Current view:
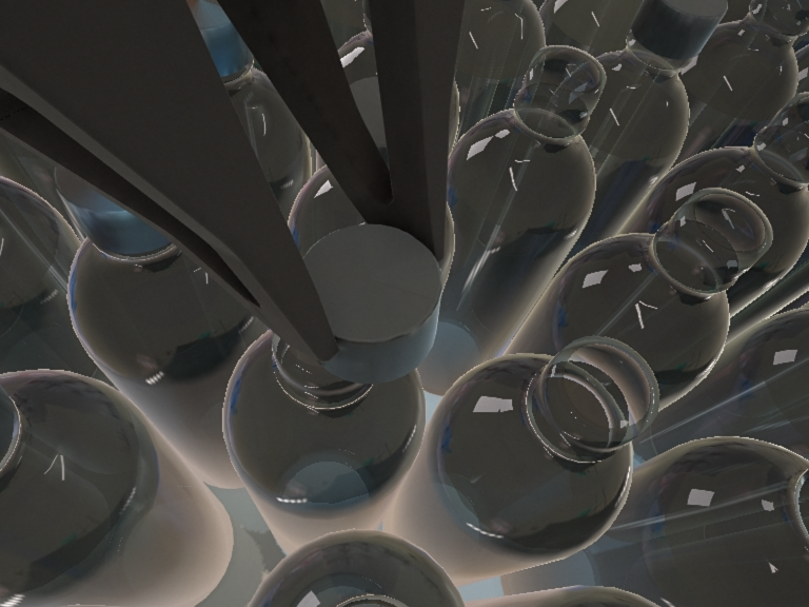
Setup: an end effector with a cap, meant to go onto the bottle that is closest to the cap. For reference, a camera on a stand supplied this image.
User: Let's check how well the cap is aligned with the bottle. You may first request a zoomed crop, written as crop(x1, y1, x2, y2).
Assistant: crop(170, 160, 520, 510)
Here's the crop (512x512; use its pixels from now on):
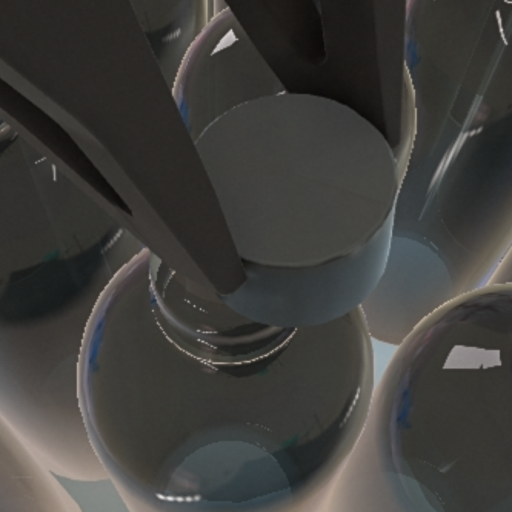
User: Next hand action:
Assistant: Tilt the cap's rear end 6° right and 4° to the near side, pivoting on its leading end. Move the cap 0.9 cm left and 0.1 cm to the far side. Then guide it straight on.
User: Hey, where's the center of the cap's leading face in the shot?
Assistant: (294,240)
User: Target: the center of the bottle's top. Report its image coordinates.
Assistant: (230,242)
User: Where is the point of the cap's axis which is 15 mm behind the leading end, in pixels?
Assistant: (291,181)
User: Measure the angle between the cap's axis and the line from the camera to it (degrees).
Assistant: 31°
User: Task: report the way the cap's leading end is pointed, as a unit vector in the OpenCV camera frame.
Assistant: [-0.02, 0.55, 0.84]
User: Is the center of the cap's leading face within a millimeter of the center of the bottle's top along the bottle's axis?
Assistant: No
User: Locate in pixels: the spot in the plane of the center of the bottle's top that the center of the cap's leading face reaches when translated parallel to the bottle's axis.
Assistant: (291,255)
